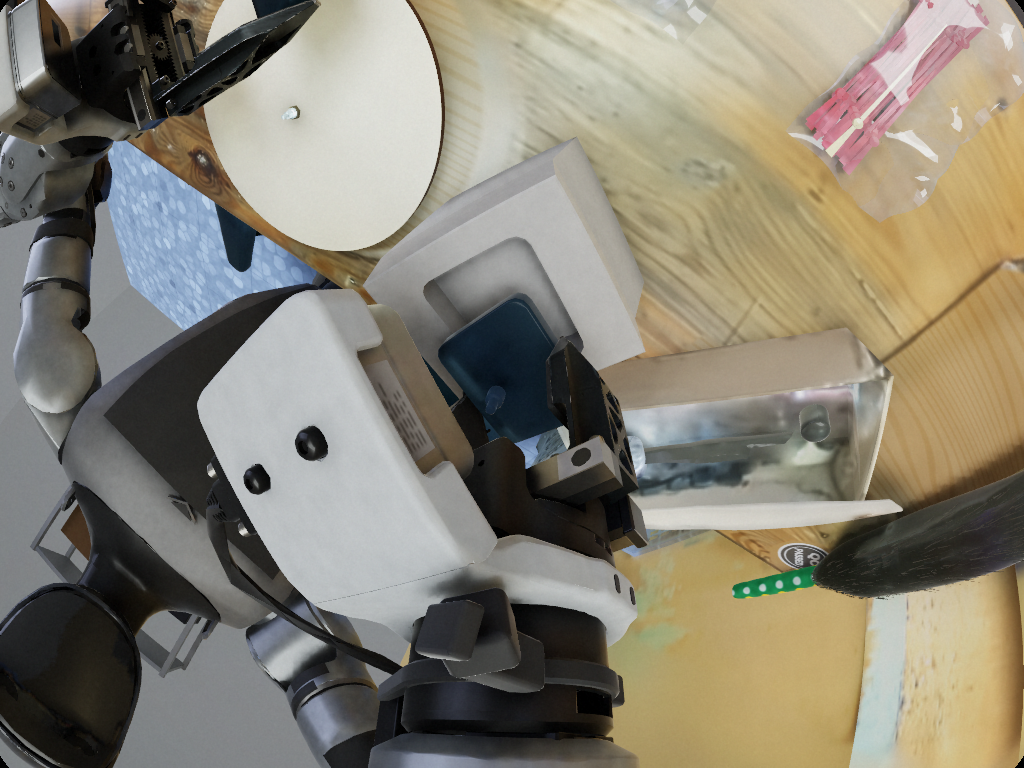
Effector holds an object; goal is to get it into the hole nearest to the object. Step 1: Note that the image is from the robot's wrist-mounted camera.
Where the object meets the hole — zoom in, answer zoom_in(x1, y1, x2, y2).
zoom_in(370, 140, 710, 480)
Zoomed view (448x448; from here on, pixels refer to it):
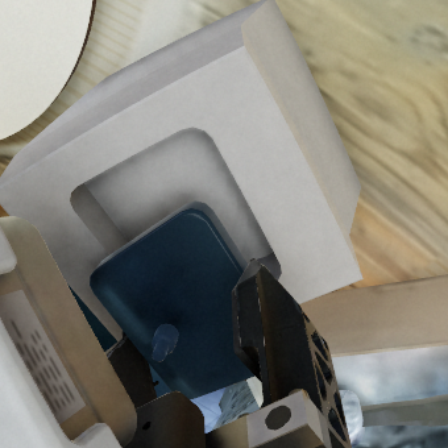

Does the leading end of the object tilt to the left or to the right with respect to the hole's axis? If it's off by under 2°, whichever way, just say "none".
Right

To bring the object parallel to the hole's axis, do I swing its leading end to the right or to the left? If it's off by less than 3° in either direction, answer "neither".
Left

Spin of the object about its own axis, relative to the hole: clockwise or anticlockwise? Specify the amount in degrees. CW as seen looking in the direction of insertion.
Anticlockwise, 6.8°

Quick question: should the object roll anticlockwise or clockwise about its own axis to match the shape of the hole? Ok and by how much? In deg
Clockwise, 6.8°

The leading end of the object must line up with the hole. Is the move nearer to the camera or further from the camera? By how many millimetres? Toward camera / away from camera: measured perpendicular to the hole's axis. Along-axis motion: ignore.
Nearer, 19 mm

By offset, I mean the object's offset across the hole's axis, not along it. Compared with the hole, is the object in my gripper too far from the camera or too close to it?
It's too far from the camera.

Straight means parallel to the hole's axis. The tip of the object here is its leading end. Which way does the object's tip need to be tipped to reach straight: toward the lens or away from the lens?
Toward the lens, by 14.6°.

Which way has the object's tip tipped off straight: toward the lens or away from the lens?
Away from the lens, by 14.6°.
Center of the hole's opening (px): x=181, y=235
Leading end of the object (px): x=196, y=303
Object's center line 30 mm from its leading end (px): x=181, y=346
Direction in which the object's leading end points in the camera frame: [0.16, -0.44, 0.89]
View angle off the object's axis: 25.8°
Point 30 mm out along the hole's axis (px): x=175, y=292
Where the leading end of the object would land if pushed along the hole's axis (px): x=197, y=283
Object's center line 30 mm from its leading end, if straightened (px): x=193, y=368
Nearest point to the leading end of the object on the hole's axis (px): x=179, y=255
